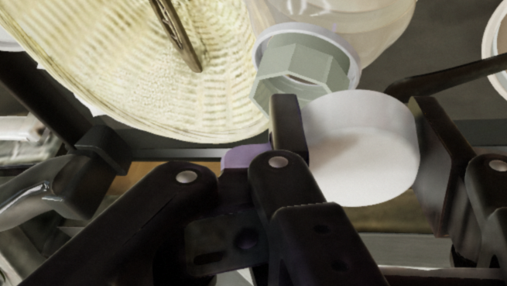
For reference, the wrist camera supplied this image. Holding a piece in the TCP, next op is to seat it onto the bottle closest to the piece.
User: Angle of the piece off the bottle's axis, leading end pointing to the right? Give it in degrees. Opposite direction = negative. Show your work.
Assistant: Leading end at (352, 132)
10 mm back along its center line: (354, 161)
If it were straight, that would be at (345, 162)
The difference has a component of 7.5 px to the right
At about 3.82 px/mm, that's 7.5 / 3.82 = 2.0 mm
Its back end leans asin(2.0 / 10) = 12° that way, so its leading end points to the left
Final answer: -12
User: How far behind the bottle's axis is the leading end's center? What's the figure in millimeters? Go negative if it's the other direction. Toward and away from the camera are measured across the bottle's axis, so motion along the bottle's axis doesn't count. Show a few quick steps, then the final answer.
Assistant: Leading end at (352, 132), bottle at (295, 103)
Gap along the axis ≈ 9.0 mm
Pushed straight on, it lands at (357, 106)
Its miss has a component of 11.5 px toward the viewer
Scale that way ≈ 2.03 px/mm
Offset = 11.5 / 2.03 = 5.7 mm
Final answer: -5.7
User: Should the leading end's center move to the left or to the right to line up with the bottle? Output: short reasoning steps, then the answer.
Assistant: Leading end at (352, 132), bottle at (295, 103)
Gap along the axis ≈ 9.0 mm
Pushed straight on, it lands at (357, 106)
Its miss has a component of 61.5 px to the right
Scale that way ≈ 3.5 px/mm
Offset = 61.5 / 3.5 = 17.6 mm
Final answer: left
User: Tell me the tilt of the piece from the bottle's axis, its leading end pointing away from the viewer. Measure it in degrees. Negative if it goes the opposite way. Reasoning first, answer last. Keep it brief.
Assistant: Leading end at (352, 132)
10 mm back along its center line: (354, 161)
If it were straight, that would be at (345, 162)
The difference has a component of 2.7 px toward the viewer
At about 1.95 px/mm, that's 2.7 / 1.95 = 1.4 mm
Its back end leans asin(1.4 / 10) = 8° that way, so its leading end points away from the viewer
Final answer: 8
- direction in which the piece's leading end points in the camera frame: [0.06, -0.76, 0.65]
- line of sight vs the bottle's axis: 55 degrees
